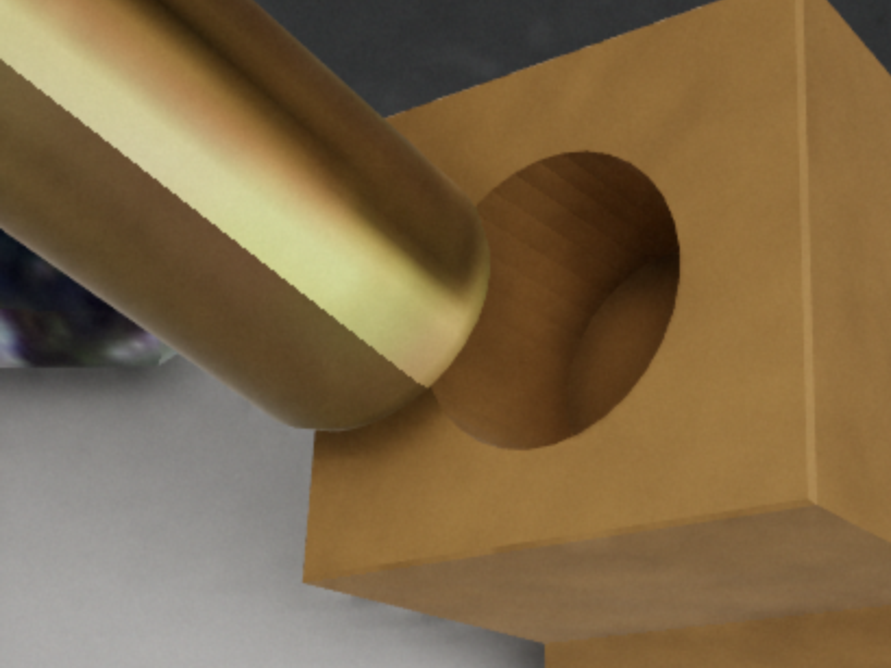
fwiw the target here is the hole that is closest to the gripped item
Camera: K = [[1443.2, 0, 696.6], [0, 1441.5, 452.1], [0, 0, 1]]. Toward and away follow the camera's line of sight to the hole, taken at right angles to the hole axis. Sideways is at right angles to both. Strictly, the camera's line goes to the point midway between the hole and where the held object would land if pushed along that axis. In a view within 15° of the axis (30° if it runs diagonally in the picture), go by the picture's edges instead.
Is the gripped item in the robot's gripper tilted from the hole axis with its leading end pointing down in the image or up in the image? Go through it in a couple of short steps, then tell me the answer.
Leading end at [373, 307]
30 mm back along its center line: [182, 150]
If it were straight, that would be at [155, 200]
The difference has a component of 56.9 px up in the image
At about 10.42 px/mm, that's 56.9 / 10.42 = 5.5 mm
Its back end leans asin(5.5 / 30) = 11° that way, so its leading end points down in the image
=> Down
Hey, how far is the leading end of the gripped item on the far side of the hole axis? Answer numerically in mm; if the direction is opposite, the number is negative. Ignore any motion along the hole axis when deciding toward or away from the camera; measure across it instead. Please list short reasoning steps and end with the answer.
Leading end at [373, 307], hole at [544, 297]
Gap along the axis ≈ 5.5 mm
Pushed straight in, it lands at [406, 323]
Its miss has a component of 110.3 px farther from the camera
Scale that way ≈ 6.38 px/mm
Offset = 110.3 / 6.38 = 17.3 mm
=> +17.3
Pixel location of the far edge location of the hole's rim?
[446, 248]
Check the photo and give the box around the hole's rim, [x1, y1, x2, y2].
[422, 152, 679, 449]
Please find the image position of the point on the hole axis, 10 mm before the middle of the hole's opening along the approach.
[487, 264]
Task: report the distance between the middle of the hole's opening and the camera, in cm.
15.9 cm
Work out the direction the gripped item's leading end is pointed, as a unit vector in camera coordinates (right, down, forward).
[0.43, 0.42, 0.80]
